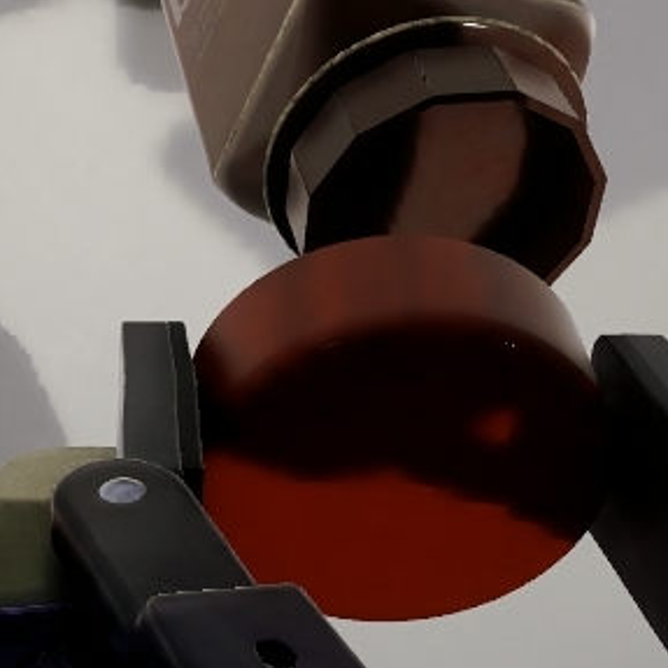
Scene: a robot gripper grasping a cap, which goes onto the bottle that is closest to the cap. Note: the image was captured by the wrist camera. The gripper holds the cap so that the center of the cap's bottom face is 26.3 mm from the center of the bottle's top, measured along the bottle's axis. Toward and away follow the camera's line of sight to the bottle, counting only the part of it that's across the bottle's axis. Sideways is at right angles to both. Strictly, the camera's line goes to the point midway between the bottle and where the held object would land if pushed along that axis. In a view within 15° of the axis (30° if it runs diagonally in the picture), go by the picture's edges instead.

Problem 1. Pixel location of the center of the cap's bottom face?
(381, 396)
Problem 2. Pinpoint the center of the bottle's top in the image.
(453, 221)
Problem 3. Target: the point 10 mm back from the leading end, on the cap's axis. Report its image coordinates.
(395, 457)
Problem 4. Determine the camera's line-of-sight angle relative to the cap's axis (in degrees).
41
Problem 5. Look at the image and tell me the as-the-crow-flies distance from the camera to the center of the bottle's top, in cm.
18.9 cm
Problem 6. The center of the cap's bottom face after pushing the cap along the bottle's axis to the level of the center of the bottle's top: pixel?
(328, 251)
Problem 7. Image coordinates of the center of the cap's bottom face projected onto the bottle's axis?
(522, 363)
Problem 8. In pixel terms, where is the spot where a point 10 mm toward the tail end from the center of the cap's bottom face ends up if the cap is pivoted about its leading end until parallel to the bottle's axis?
(405, 462)
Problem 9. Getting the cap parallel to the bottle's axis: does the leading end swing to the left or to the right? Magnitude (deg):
4° left
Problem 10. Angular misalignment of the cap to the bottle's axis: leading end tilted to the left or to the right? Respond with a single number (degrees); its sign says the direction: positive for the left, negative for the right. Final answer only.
-4
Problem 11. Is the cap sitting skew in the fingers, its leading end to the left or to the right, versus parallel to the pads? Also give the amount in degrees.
0°
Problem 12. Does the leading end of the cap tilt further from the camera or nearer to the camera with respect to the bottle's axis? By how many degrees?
7° further
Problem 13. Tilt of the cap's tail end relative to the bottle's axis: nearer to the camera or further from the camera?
Nearer
